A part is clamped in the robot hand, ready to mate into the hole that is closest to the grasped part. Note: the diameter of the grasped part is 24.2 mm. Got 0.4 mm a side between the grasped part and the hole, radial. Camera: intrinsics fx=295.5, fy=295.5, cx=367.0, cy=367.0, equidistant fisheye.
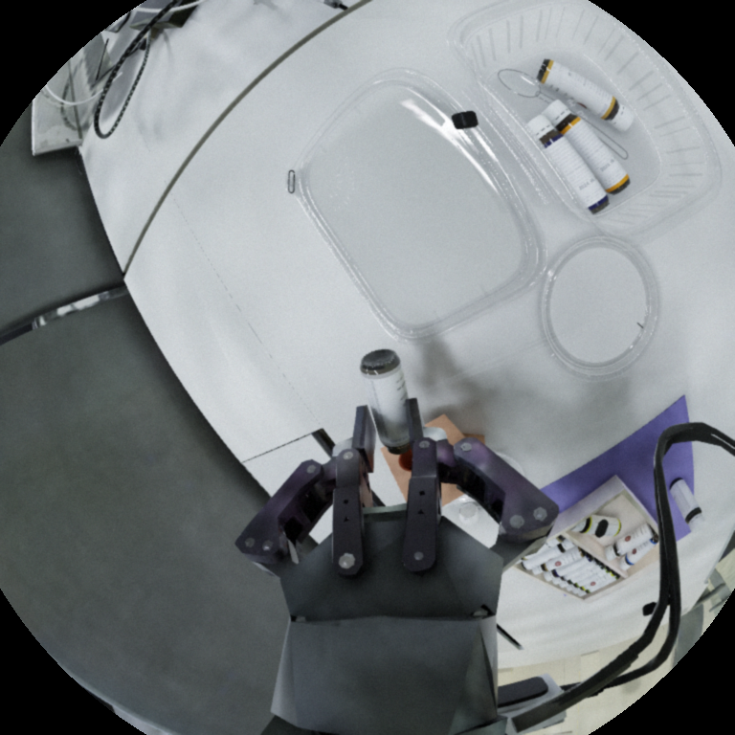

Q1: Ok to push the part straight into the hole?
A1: Not yet. Swing the part's tail end 9 deg left, pivoting on its leading end. Move the part 7.1 mm right and 6.3 mm to the far side. Then guide it straight in.
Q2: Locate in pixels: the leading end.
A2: (399, 445)
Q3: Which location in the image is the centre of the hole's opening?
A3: (415, 456)
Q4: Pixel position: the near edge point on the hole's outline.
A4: (421, 467)
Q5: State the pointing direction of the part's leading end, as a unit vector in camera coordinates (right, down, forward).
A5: [0.23, 0.85, 0.48]
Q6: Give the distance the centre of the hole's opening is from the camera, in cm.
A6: 23.0 cm
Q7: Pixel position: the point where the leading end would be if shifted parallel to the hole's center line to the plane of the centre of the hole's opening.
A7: (409, 466)
